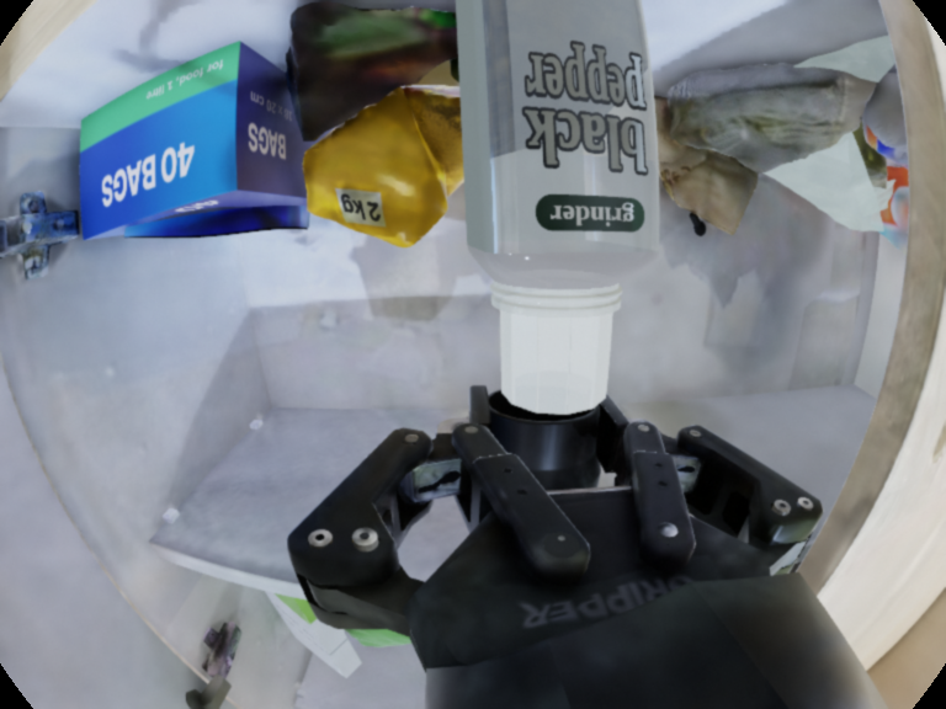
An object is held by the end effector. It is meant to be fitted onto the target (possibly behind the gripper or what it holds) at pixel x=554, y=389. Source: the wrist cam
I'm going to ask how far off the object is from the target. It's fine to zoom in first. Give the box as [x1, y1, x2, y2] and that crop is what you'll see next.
[450, 330, 710, 590]
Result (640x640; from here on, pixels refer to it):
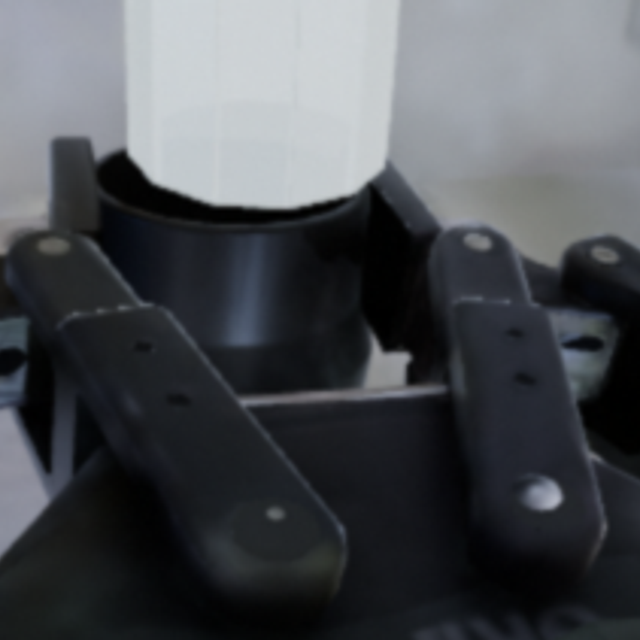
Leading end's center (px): (226, 175)
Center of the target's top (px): (257, 146)
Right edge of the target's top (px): (385, 150)
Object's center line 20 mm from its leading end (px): (221, 286)
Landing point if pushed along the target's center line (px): (227, 145)

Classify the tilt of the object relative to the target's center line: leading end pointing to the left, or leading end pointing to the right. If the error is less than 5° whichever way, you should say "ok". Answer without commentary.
ok

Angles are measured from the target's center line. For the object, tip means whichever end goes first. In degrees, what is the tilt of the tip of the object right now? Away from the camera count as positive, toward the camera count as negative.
+8°

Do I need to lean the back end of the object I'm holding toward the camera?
No.
